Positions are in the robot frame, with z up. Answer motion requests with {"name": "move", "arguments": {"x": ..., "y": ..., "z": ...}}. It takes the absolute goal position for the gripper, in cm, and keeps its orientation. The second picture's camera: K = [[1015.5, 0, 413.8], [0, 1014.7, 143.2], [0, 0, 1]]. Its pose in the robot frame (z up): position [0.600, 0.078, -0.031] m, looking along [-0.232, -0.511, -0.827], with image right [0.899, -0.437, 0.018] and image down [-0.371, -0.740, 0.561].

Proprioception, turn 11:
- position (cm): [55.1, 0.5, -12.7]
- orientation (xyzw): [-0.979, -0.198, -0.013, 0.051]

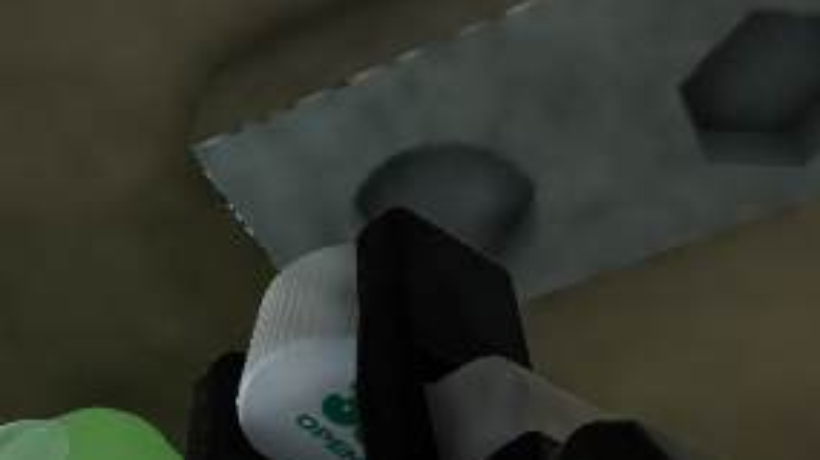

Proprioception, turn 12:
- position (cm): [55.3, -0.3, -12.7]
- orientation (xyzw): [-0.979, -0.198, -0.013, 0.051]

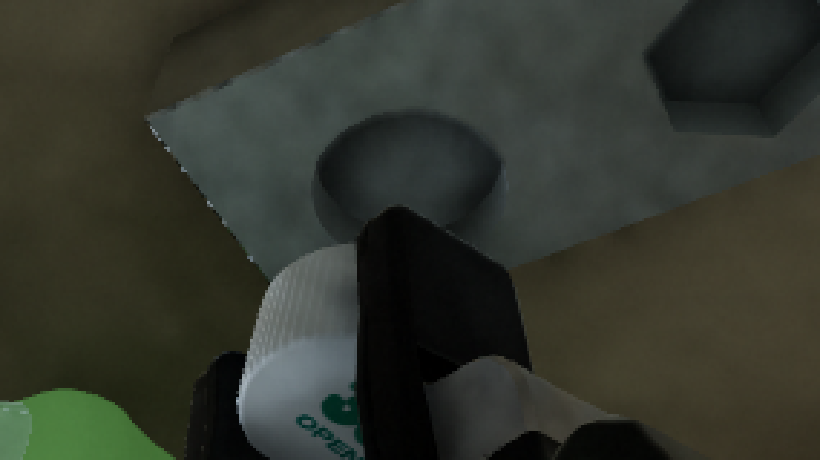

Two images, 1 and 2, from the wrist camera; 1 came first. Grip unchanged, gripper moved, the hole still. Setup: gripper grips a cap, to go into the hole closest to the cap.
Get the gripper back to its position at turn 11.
{"name": "move", "arguments": {"x": 55.1, "y": 0.5, "z": -12.7}}

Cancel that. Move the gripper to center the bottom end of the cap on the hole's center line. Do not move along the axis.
{"name": "move", "arguments": {"x": 55.7, "y": -0.7, "z": -12.7}}

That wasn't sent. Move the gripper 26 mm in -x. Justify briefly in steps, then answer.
Now at [55.3, -0.3, -12.7]
Move by [-2.6, 0.0, 0.0]
x: 55.3 - 2.6 = 52.7
y: -0.3 + 0.0 = -0.3
z: -12.7 + 0.0 = -12.7
Answer: {"name": "move", "arguments": {"x": 52.7, "y": -0.3, "z": -12.7}}

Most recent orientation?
[-0.979, -0.198, -0.013, 0.051]
